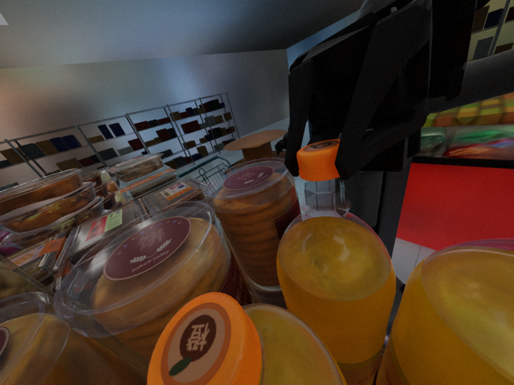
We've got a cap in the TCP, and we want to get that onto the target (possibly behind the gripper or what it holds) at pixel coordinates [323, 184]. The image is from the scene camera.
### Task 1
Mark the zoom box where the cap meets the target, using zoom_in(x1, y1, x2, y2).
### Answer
zoom_in(280, 130, 380, 230)
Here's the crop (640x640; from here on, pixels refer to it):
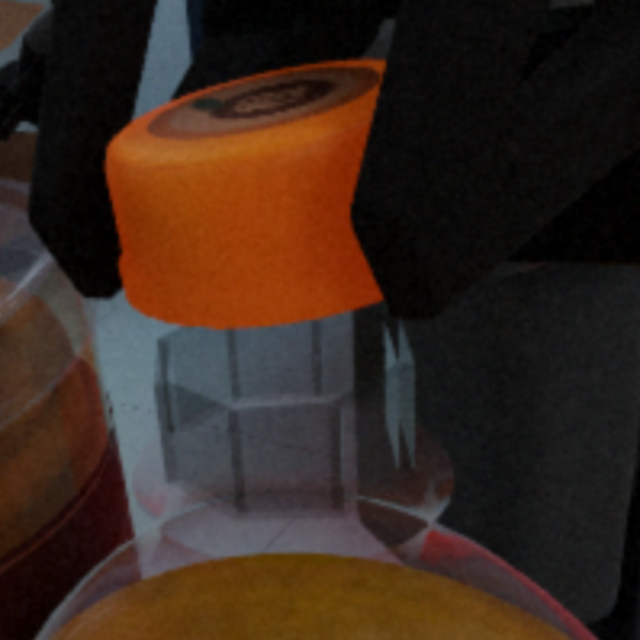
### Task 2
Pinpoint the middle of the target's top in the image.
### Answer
[276, 351]
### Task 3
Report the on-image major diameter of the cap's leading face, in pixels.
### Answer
341
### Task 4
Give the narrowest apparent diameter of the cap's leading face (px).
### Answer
114
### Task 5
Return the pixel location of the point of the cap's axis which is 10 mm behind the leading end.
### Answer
[268, 166]
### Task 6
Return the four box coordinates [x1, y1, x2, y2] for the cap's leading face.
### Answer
[125, 202, 460, 328]
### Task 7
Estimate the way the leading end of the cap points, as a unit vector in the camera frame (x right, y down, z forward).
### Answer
[0.29, 0.87, 0.39]
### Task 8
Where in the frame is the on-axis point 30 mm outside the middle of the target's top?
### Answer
[257, 65]
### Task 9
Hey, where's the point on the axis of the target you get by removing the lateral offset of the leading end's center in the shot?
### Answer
[271, 270]
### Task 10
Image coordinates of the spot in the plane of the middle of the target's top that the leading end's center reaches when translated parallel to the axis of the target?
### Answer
[286, 340]
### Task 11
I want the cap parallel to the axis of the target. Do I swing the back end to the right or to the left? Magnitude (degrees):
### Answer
4° right
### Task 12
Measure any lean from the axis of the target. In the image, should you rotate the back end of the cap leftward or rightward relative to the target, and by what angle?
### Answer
Rightward, 4°
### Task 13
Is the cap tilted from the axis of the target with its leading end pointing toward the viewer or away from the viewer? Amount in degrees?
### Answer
3° toward
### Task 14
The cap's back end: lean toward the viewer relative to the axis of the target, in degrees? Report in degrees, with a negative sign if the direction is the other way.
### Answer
-3
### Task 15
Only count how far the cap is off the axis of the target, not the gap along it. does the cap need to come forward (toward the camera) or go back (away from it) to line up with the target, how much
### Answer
forward, 2.3 mm
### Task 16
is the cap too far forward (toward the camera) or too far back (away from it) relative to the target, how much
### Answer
too far back, 2.3 mm
